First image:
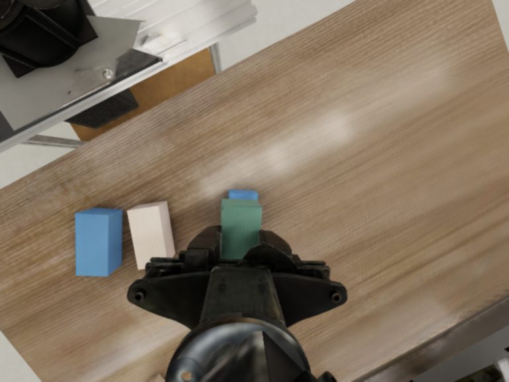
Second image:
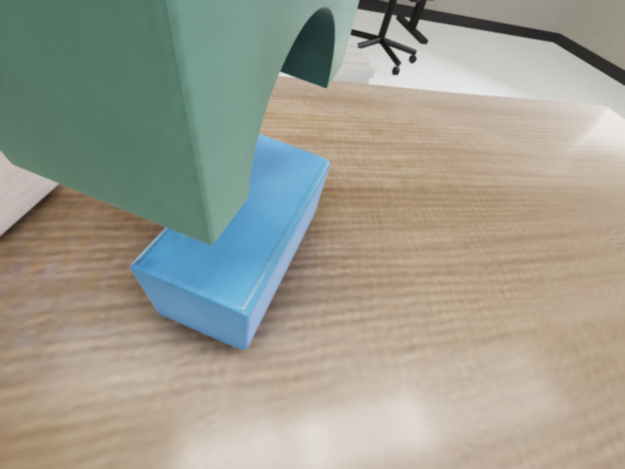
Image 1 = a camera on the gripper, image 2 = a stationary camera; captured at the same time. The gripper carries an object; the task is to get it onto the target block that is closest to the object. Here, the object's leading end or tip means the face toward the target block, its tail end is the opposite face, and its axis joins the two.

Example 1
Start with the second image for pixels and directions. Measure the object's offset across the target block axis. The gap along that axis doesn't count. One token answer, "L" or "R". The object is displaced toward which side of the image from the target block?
L

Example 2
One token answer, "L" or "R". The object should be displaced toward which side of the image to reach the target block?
R

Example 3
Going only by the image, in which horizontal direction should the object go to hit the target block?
Rightward

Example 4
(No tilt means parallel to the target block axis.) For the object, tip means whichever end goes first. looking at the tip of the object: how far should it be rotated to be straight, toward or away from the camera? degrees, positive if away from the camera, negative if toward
-2°

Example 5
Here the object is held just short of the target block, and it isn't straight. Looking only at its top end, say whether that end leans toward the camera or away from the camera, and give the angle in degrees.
Toward the camera, 2°

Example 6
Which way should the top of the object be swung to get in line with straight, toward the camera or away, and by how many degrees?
Away from the camera, 2°
